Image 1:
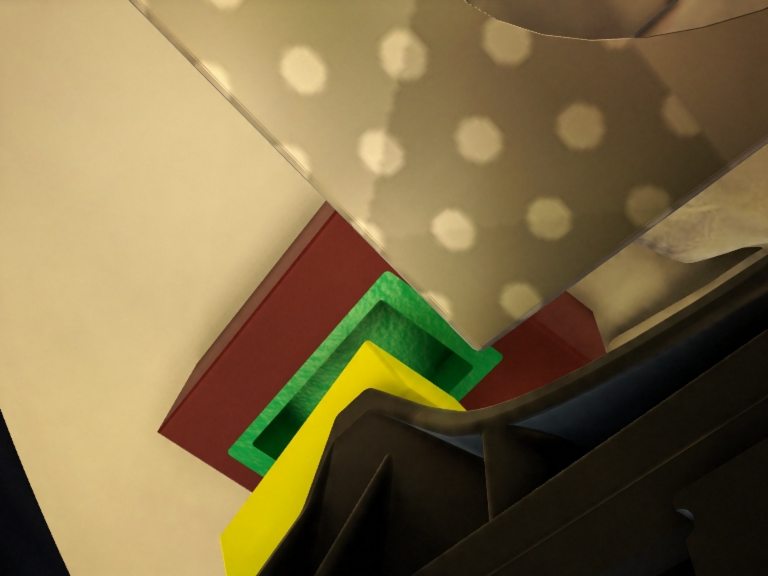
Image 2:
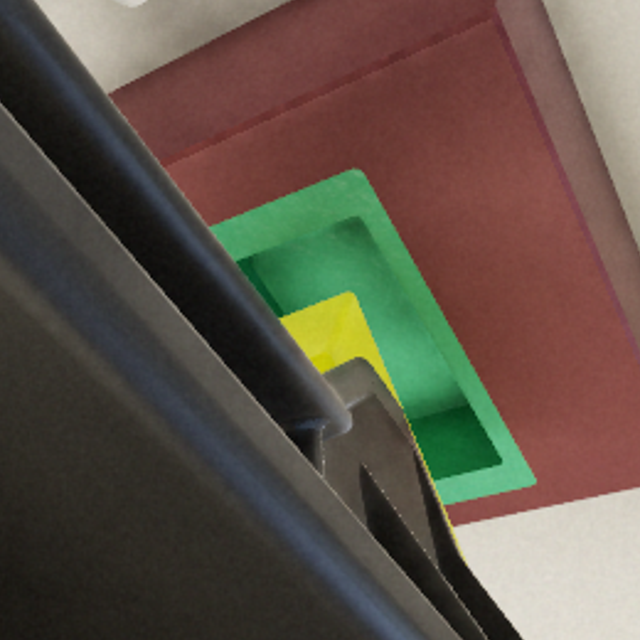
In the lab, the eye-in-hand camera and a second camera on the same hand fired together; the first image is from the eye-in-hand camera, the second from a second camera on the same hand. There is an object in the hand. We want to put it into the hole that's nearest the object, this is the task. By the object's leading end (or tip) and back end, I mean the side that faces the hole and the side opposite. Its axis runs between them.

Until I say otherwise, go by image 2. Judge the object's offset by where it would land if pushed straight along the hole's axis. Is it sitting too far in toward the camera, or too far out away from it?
Too far out away from it

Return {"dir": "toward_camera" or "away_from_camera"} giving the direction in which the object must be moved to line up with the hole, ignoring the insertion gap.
{"dir": "toward_camera"}

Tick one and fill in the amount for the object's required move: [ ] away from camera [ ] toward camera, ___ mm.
Toward camera, 2 mm

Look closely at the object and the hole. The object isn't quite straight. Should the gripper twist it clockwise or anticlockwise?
anticlockwise

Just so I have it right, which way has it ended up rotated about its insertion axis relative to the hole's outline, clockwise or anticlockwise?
Clockwise

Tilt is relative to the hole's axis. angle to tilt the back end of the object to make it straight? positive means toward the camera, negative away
-24°
